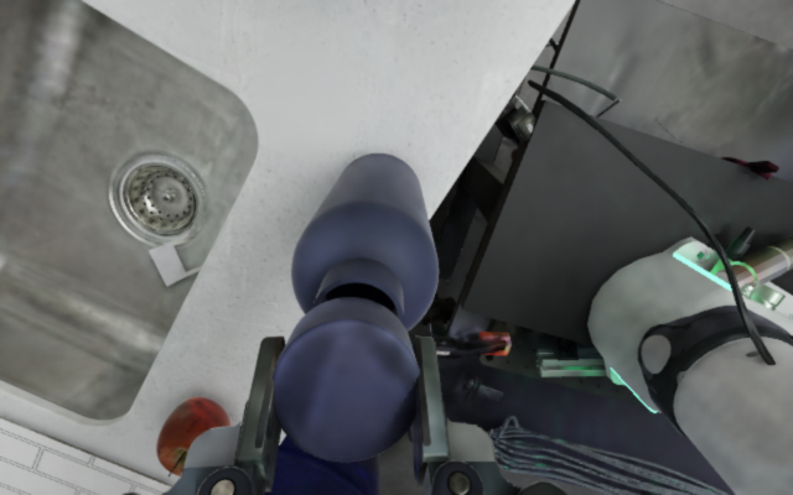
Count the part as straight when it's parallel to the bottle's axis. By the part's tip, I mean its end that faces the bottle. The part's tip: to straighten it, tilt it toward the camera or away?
Toward, by 13°.
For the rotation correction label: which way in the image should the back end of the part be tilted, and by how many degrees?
Left, 2°
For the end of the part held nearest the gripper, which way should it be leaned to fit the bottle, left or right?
left
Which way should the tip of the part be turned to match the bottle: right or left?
Right
